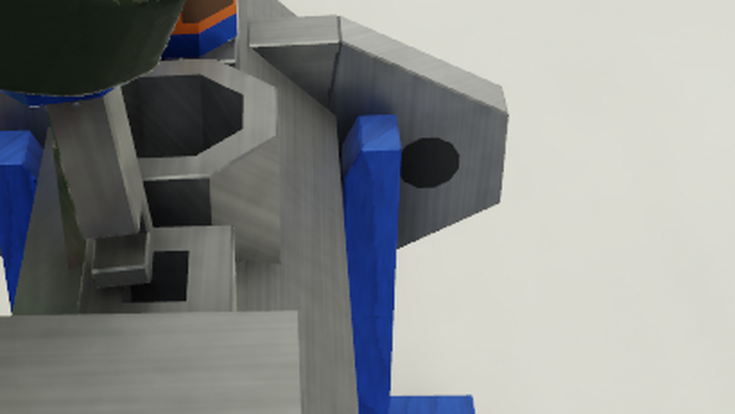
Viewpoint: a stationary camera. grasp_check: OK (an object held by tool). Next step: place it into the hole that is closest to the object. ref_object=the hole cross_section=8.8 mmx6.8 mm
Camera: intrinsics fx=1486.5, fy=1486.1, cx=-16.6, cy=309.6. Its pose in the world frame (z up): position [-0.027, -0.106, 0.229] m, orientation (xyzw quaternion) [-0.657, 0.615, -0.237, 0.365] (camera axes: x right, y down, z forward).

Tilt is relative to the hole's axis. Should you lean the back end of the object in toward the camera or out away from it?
away

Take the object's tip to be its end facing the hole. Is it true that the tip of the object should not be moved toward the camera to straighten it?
No

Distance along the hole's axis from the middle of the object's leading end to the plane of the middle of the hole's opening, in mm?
1.3 mm

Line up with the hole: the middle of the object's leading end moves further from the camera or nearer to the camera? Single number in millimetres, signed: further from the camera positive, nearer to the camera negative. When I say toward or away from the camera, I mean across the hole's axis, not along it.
-1.3

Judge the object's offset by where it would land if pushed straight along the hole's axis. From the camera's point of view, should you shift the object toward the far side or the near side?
The near side

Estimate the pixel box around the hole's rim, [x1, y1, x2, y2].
[121, 250, 189, 303]

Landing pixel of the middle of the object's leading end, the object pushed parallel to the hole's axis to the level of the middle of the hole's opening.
[126, 271]

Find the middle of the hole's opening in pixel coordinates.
[155, 276]

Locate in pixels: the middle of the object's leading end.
[125, 261]

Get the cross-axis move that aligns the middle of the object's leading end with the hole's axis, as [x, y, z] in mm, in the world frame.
[-0.9, -3.2, 0.0]

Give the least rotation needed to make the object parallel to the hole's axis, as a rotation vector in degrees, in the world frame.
[6, 4, 0]

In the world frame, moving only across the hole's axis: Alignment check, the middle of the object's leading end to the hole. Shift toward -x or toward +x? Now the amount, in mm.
-x, 0.9 mm

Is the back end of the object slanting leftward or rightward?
It slants leftward.

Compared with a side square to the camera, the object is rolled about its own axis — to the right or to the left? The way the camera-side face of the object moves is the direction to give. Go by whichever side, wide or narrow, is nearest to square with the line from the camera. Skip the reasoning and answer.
left
